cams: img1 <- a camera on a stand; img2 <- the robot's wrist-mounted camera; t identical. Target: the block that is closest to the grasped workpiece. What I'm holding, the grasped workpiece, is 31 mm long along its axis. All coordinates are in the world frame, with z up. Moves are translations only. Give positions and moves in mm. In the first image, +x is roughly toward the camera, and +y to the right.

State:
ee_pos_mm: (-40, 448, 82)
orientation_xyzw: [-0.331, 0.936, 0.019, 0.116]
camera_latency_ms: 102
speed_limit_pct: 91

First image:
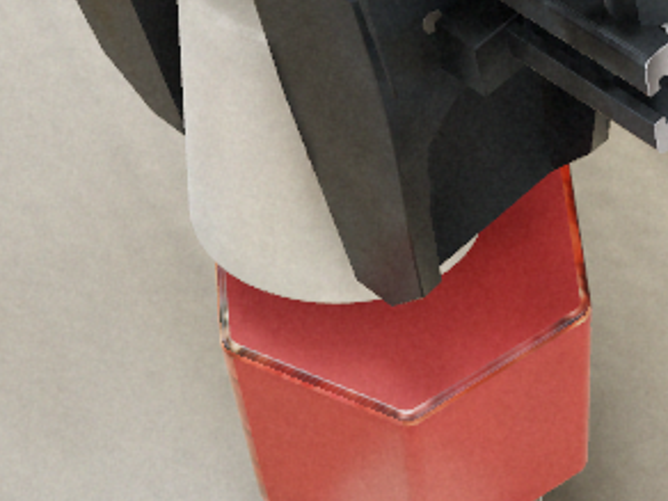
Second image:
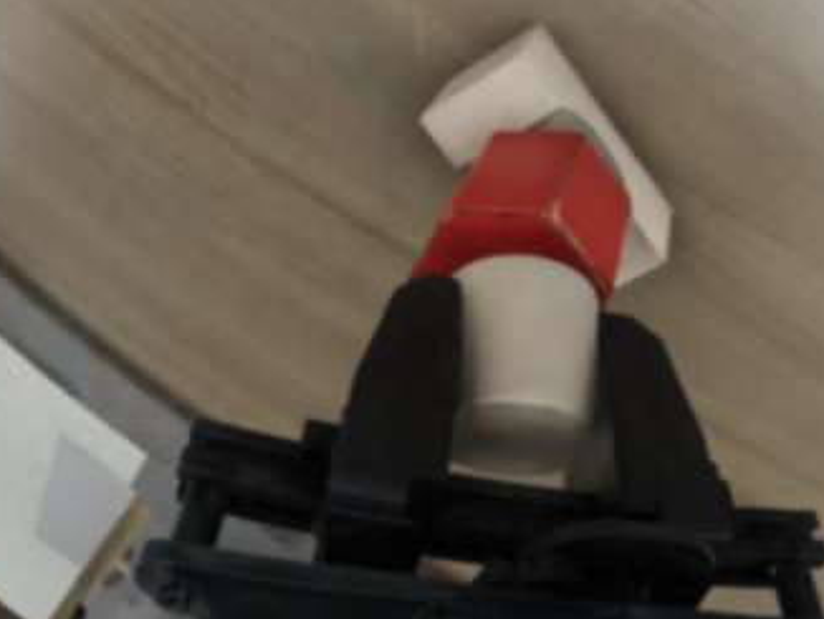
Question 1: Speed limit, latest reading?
91%

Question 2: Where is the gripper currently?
(-40, 448, 82)
